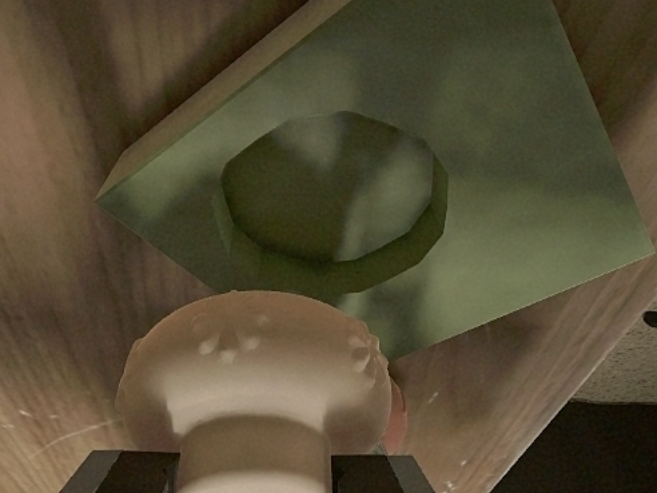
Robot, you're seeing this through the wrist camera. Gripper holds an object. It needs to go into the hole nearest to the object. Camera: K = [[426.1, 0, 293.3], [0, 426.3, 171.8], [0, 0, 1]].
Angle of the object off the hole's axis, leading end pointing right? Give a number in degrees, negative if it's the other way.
-1
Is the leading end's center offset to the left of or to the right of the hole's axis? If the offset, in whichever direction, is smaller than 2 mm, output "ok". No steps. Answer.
Left
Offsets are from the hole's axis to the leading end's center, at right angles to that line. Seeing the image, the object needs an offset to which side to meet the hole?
The right
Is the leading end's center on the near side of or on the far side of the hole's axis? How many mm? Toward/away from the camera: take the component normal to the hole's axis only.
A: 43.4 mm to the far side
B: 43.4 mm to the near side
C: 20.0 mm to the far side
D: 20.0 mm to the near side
C
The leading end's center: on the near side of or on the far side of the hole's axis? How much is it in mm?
20.0 mm to the far side
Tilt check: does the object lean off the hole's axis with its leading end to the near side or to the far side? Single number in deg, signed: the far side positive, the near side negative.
-1
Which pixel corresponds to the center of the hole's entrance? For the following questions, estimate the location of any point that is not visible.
(331, 218)
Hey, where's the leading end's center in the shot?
(260, 355)
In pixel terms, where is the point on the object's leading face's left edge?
(152, 359)
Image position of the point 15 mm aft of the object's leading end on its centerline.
(257, 431)
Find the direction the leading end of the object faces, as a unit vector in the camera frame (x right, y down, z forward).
[-0.02, -0.58, 0.82]
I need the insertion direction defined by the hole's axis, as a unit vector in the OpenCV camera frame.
[-0.01, -0.57, 0.82]
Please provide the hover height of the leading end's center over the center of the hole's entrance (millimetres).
21.3
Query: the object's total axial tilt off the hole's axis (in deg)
1
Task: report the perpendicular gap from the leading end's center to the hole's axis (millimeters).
25.7
